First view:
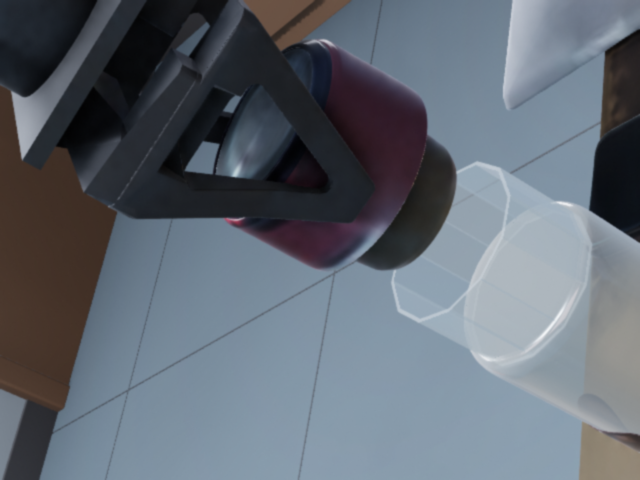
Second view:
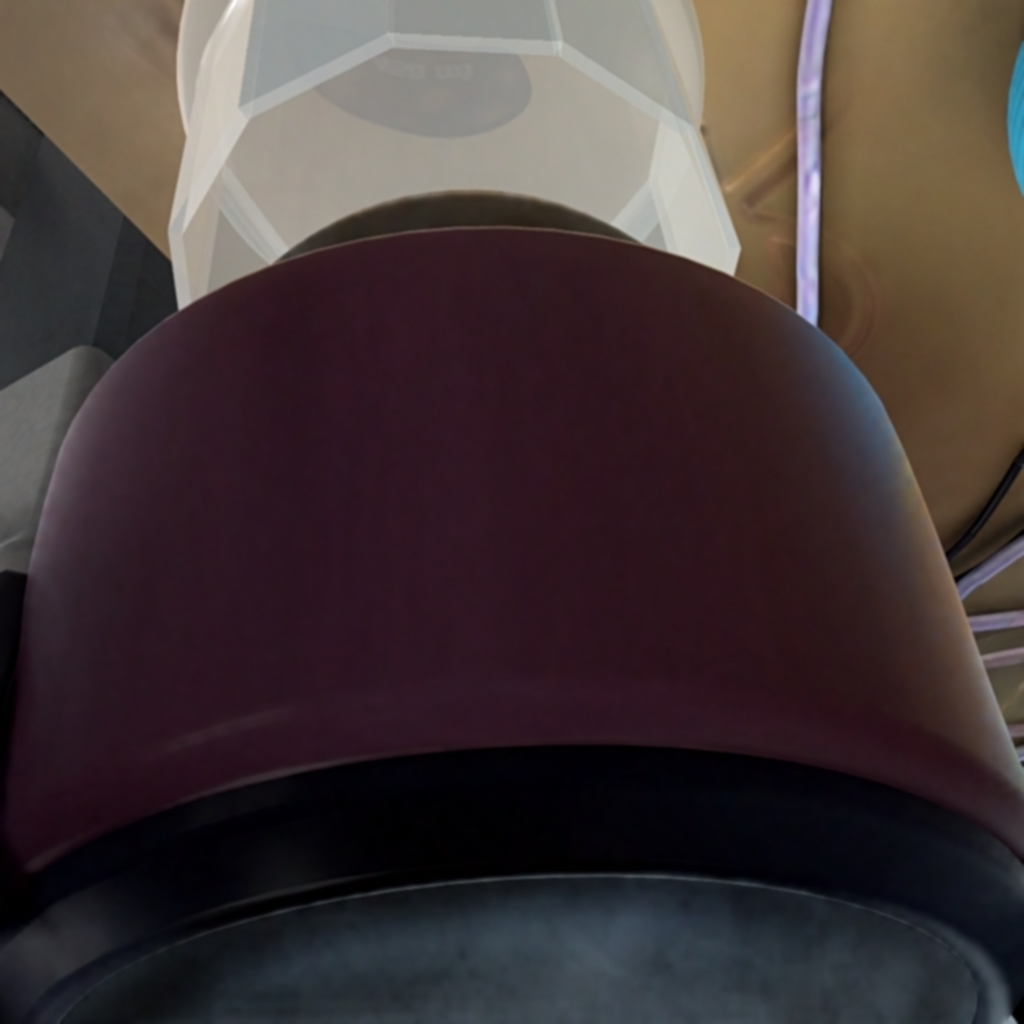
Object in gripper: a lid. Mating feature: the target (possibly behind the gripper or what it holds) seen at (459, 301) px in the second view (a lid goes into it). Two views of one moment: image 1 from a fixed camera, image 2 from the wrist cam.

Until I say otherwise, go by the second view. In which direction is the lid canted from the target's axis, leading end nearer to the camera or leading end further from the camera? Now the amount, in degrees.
0°

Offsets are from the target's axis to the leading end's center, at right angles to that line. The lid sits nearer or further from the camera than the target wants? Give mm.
Nearer, 3.1 mm.

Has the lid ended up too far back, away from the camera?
No

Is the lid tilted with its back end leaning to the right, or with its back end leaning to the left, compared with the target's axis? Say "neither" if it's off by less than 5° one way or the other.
neither

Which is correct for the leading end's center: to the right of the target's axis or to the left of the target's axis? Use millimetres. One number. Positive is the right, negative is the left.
0.4
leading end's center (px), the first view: x=415, y=211
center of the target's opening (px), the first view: x=448, y=240
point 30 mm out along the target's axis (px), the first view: x=382, y=202
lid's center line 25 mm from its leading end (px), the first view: x=357, y=179
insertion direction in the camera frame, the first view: [0.79, 0.43, 0.44]
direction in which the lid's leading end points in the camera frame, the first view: [0.80, 0.42, 0.43]
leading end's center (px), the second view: x=469, y=383
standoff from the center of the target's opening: 17.3 mm
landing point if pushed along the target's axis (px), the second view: x=460, y=278
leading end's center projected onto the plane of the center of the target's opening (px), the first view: x=452, y=232

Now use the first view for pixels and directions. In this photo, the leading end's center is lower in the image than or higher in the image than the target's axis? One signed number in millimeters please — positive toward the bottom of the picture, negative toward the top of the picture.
-3.1

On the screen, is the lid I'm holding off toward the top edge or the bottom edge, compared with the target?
top
